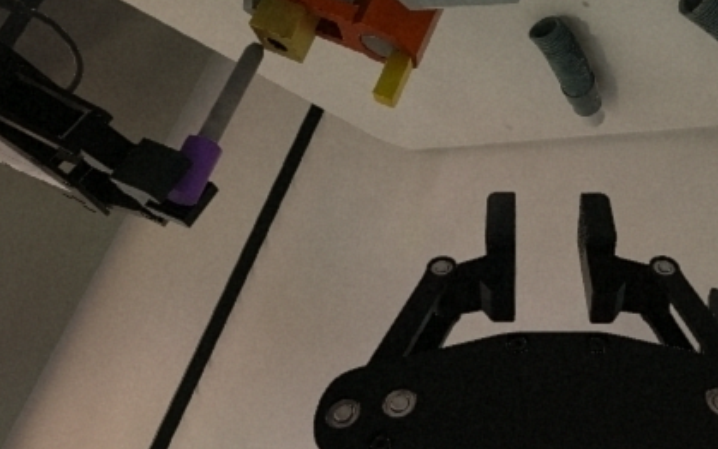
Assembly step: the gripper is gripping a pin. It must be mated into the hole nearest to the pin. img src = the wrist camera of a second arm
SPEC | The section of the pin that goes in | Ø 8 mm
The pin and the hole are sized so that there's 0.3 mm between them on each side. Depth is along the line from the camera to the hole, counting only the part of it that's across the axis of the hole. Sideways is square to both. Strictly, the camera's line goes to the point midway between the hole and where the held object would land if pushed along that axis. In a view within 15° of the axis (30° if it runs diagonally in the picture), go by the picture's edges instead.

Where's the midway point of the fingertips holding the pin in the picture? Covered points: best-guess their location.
(184, 192)

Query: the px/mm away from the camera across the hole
0.7

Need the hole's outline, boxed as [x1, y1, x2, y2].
[265, 38, 286, 50]

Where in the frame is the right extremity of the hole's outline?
(286, 49)

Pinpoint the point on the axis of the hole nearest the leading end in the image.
(274, 48)

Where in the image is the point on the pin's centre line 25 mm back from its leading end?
(234, 90)

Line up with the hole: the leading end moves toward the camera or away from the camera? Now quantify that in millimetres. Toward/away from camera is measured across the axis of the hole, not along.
Unclear from this view: probably between 10 mm toward and 0 mm. A closer look or another angle would help.

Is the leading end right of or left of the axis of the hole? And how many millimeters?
Left, 6 mm

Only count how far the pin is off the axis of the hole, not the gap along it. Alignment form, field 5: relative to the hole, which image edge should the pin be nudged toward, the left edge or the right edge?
Right edge

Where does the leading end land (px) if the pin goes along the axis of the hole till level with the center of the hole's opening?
(260, 41)

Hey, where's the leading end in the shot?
(258, 45)

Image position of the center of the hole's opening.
(276, 44)

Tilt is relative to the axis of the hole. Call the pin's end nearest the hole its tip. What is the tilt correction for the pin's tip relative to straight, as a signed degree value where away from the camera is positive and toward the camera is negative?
-16°
